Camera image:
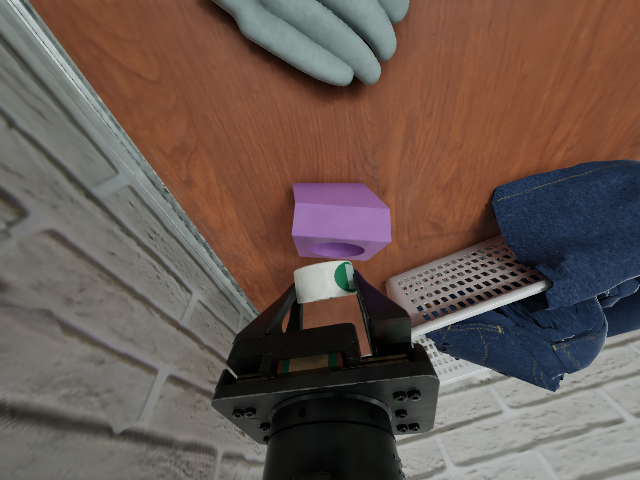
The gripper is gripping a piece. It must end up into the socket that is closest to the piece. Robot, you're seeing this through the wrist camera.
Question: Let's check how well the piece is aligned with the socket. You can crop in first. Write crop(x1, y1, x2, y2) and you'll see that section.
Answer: crop(260, 210, 400, 350)
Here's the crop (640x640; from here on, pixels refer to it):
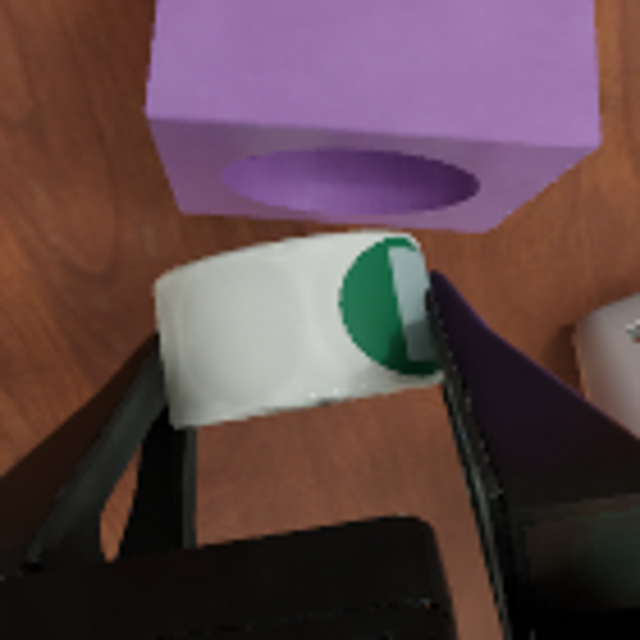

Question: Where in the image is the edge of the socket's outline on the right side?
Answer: (478, 192)

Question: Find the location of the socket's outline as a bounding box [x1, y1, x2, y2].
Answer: [221, 148, 480, 214]

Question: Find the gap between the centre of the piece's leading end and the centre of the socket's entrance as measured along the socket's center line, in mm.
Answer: 18.5

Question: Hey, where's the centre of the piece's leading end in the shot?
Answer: (285, 262)

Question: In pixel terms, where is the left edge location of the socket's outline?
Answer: (221, 179)

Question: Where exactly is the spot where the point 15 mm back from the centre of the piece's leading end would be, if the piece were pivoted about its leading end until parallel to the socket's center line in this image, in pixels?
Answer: (281, 338)

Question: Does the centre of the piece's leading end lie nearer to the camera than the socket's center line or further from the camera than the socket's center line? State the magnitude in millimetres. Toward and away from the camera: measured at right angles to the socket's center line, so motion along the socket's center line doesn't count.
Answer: Hard to tell from this view: somewhere between 9.0 mm nearer and 7.0 mm further. A closer look or another angle would help.

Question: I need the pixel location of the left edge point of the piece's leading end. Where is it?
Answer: (154, 285)

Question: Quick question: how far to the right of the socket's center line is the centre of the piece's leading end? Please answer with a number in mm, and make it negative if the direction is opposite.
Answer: -12.4

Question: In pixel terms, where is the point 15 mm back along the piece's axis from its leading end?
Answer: (298, 337)

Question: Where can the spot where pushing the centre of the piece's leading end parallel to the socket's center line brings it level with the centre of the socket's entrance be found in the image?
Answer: (290, 174)

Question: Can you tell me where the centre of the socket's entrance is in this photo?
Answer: (348, 185)

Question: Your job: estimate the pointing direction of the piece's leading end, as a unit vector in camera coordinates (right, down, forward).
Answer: [-0.16, -0.94, 0.29]

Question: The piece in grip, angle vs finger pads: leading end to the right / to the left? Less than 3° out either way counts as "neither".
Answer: neither

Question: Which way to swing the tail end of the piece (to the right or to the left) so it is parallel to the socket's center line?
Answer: left

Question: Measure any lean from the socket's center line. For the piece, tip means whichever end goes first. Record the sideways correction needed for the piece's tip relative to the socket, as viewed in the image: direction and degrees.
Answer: Right, 13°
